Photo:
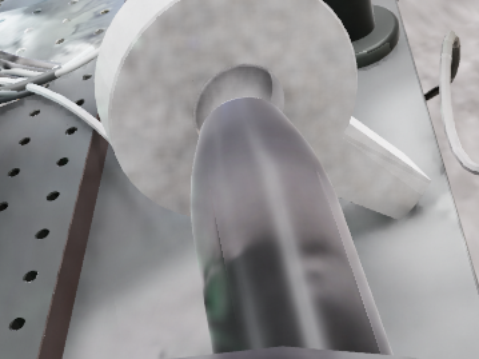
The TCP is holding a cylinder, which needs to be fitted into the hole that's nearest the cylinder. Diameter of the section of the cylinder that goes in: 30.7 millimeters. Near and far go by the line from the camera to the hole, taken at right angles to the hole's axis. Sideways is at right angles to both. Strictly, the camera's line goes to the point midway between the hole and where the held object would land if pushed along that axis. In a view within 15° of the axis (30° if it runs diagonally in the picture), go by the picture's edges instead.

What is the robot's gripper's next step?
Swing the cylinder's tail end 14° right and 5° closer to the camera, pivoting on its leading end. Move the cylinder 2.8 mm right and 9.8 mm farther from the camera. Then push it straight in.
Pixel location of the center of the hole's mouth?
(239, 109)
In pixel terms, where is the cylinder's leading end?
(242, 128)
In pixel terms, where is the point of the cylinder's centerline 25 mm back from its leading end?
(257, 187)
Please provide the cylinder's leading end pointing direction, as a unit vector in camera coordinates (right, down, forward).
[-0.18, -0.75, 0.64]
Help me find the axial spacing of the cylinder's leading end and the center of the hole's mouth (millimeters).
24.2
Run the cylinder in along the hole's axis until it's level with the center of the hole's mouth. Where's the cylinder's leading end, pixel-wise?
(217, 93)
